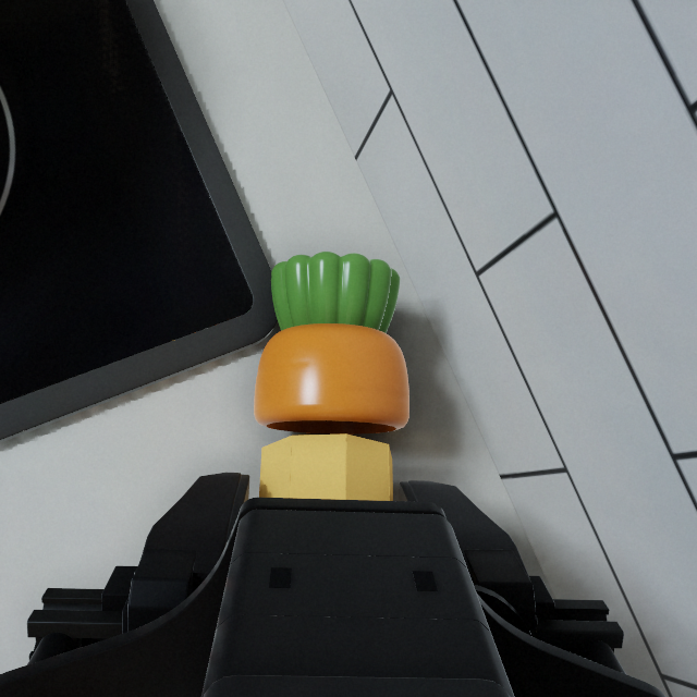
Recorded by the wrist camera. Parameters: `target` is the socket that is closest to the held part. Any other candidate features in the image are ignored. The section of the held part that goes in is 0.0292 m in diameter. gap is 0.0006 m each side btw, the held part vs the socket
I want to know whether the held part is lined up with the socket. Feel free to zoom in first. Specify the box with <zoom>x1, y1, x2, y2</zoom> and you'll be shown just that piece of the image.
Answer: <zoom>250, 350, 480, 580</zoom>
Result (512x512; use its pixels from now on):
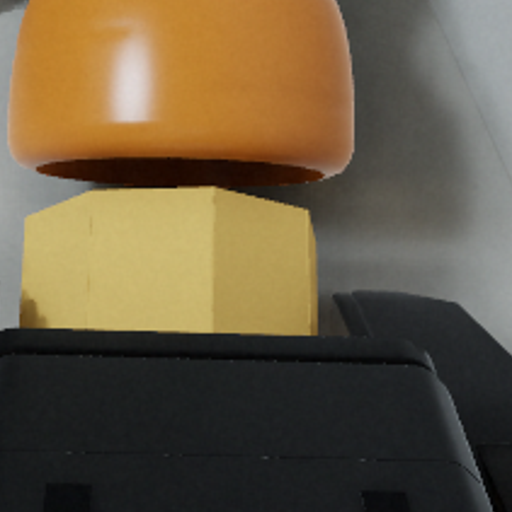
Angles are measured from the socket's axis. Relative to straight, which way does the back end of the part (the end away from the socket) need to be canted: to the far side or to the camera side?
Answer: Far side
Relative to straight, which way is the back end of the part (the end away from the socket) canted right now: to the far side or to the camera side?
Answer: Camera side
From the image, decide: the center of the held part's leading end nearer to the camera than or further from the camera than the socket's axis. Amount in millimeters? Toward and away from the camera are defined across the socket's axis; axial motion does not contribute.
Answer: Unclear from this view: somewhere between 6 mm nearer and 5 mm further. I'd look again from closer, or from another side.
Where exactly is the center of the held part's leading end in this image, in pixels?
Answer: (174, 228)
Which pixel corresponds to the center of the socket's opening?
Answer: (179, 172)
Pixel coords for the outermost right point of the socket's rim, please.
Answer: (325, 176)
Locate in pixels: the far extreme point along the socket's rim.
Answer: (179, 185)
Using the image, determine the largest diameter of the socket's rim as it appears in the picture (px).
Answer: 291 px
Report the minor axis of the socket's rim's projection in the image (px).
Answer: 29 px
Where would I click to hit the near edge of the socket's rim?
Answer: (180, 156)
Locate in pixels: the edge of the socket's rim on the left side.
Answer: (33, 169)
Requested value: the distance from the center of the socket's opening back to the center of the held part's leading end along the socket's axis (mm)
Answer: 6 mm
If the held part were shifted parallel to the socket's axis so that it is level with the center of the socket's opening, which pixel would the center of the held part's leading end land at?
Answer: (175, 172)
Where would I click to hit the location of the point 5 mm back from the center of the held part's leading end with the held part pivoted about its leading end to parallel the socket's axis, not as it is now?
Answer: (172, 276)
